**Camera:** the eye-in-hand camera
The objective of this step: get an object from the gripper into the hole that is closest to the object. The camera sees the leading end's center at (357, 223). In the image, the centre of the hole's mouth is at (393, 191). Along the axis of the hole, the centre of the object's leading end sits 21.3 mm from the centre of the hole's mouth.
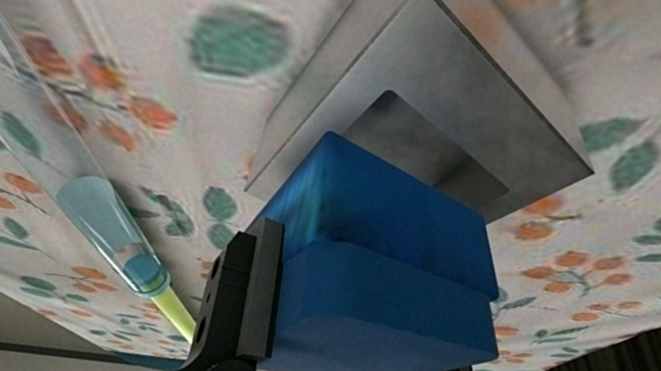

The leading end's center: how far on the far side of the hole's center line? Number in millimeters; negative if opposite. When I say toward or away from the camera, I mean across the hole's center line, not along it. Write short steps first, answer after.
Leading end at (357, 223), hole at (393, 191)
Gap along the axis ≈ 21.3 mm
Pushed straight in, it lands at (361, 180)
Its miss has a component of 9.6 px nearer to the camera
Scale that way ≈ 1.7 px/mm
Offset = 9.6 / 1.7 = 5.6 mm
Answer: -5.6

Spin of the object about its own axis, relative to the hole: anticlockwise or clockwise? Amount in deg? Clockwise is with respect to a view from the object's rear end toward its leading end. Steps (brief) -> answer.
Across its leading end, its midline runs from (275, 189) to (420, 250)
Matched to the hole, that would run from (278, 187) to (418, 252)
So it's rolled about 3° anticlockwise
Answer: 3° anticlockwise

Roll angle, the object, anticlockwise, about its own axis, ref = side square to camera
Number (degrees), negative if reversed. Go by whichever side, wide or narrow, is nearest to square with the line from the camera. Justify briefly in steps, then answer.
Across its leading end, its midline runs from (275, 189) to (420, 250)
Square to the camera, that would run from (269, 222) to (445, 225)
So it's rolled about 35° clockwise
Answer: -35

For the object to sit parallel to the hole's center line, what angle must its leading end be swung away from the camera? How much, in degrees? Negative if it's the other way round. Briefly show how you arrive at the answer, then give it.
Leading end at (357, 223)
30 mm back along its center line: (356, 301)
If it were straight, that would be at (349, 299)
The difference has a component of 1.2 px further from the camera
At about 1.26 px/mm, that's 1.2 / 1.26 = 1.0 mm
Its rear end leans asin(1.0 / 30) = 2° that way, so its leading end points nearer to the camera
Answer: 2

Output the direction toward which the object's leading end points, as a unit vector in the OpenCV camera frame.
[0.01, -0.87, 0.49]

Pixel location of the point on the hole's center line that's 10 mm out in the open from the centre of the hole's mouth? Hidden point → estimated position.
(392, 211)

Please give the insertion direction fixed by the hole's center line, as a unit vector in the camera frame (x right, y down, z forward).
[0.08, -0.85, 0.52]

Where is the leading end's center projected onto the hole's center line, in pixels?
(391, 234)
